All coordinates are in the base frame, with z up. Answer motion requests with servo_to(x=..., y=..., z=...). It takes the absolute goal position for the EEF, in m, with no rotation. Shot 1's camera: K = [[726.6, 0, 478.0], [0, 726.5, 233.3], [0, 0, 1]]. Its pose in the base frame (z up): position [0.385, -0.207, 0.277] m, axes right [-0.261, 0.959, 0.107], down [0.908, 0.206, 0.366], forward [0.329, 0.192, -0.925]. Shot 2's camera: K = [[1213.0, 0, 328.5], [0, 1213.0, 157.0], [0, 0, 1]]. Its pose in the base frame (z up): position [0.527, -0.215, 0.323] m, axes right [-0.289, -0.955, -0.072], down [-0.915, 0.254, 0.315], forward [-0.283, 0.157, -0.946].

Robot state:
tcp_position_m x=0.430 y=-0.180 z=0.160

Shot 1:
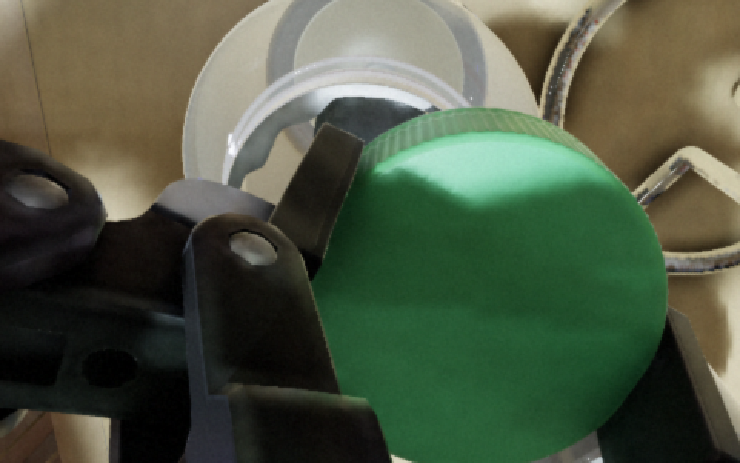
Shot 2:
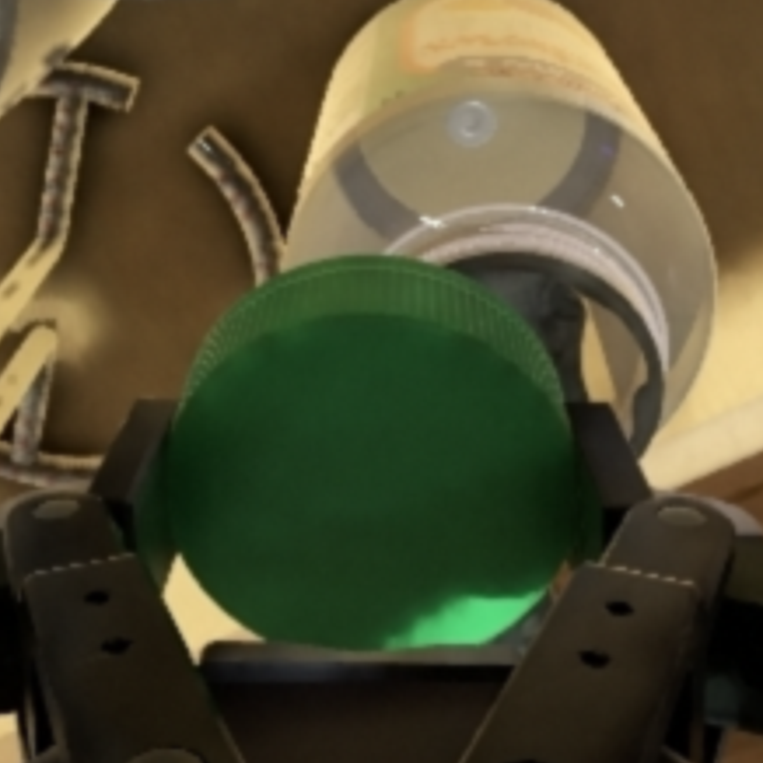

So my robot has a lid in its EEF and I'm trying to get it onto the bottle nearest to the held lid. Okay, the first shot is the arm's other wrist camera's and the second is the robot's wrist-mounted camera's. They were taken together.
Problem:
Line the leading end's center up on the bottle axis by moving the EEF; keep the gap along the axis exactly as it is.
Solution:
servo_to(x=0.427, y=-0.201, z=0.160)
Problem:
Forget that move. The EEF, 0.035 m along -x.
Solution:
servo_to(x=0.395, y=-0.180, z=0.160)
